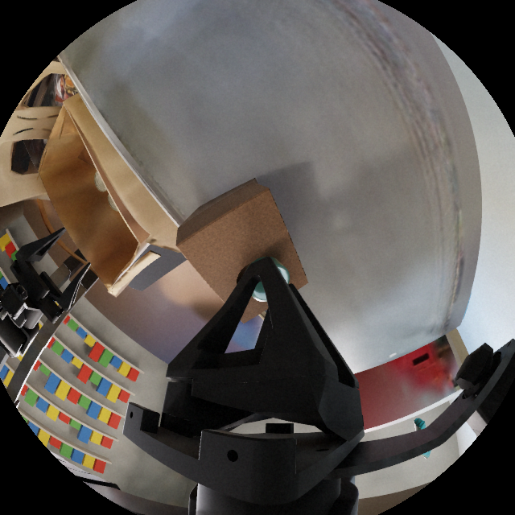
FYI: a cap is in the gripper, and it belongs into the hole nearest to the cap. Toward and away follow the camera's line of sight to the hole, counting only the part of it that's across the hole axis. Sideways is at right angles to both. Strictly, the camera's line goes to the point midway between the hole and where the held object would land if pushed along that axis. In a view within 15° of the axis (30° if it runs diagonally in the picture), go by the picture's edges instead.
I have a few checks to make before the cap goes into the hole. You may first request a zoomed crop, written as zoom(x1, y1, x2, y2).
zoom(220, 200, 320, 300)
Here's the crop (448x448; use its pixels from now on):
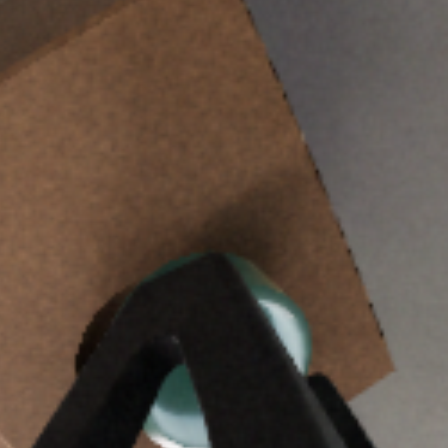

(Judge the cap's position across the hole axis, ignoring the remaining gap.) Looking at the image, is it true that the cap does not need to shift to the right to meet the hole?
Yes

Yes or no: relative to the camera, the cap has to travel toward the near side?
No
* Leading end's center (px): [195, 336]
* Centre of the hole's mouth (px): [169, 353]
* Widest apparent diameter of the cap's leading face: 185 px
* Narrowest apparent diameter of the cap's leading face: 145 px
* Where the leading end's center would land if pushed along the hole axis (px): [188, 327]
